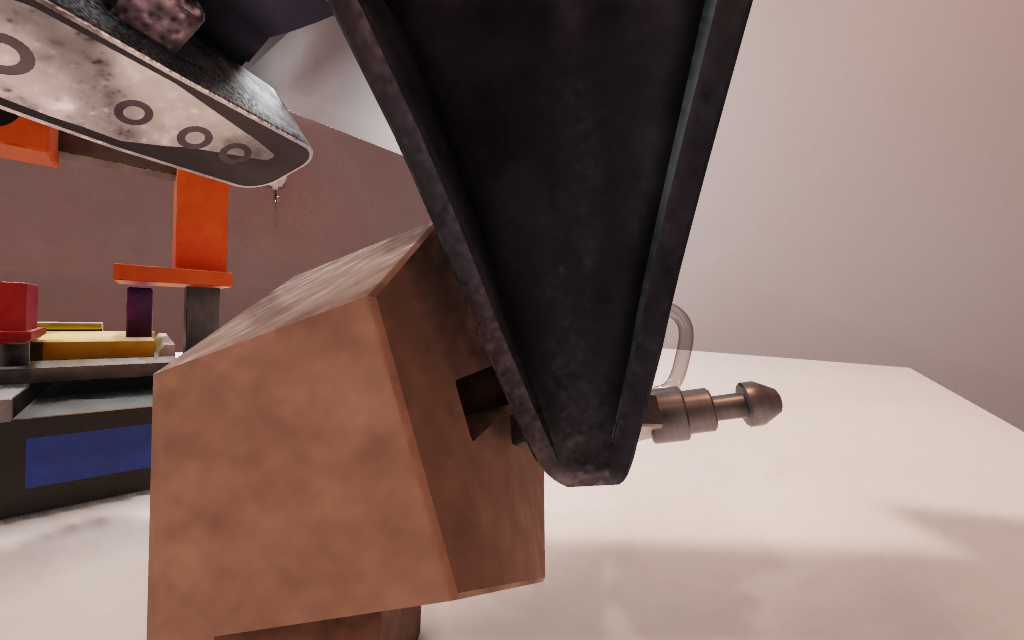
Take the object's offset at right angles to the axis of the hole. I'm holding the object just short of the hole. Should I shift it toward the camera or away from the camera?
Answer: I should shift it toward the camera.
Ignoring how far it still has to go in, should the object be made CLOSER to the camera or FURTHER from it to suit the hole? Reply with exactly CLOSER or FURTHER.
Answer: CLOSER
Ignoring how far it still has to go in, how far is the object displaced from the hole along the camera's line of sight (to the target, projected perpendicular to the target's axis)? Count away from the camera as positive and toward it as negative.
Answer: +2.4 mm
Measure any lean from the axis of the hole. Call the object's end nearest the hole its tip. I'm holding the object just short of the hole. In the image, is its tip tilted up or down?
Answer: Up
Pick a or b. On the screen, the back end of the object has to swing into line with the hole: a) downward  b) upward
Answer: b
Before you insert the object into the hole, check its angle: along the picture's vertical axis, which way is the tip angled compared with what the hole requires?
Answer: Up
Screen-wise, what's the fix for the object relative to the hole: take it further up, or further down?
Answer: Take it further up on the screen.
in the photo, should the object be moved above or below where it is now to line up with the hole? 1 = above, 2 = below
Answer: 1
